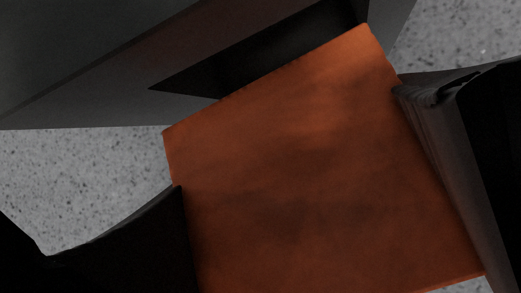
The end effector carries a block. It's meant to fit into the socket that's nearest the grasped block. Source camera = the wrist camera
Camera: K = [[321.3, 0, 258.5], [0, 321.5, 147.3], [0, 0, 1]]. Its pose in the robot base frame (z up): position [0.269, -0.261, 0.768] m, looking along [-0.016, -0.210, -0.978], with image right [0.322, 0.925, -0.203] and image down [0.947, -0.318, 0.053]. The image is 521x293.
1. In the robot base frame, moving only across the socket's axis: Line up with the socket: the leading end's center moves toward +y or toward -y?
+y
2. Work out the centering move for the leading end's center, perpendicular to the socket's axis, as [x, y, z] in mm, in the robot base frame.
[-0.1, 3.0, -0.8]
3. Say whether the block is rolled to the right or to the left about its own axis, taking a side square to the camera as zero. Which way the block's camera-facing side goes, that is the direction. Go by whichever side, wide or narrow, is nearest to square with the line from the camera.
left
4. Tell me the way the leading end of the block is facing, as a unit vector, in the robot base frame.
[-0.93, -0.07, -0.36]
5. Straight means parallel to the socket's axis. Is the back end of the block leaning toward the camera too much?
Yes
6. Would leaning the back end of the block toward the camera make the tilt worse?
Yes
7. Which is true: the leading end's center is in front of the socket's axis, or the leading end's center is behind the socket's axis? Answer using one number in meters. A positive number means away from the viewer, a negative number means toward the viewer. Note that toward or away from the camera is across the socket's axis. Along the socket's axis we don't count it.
-0.0006
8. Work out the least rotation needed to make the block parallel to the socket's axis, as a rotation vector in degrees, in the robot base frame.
[-1, 21, -2]
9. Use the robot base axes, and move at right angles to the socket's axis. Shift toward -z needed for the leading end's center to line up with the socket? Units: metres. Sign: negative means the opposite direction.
+0.0008
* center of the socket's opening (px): [275, 59]
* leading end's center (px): [288, 118]
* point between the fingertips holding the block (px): [299, 149]
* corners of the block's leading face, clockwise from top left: [159, 130], [365, 18], [380, 109], [247, 170]
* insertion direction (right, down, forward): [-0.35, -0.94, 0.02]
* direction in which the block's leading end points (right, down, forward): [-0.29, -0.87, 0.38]
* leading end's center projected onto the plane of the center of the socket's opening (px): [266, 62]
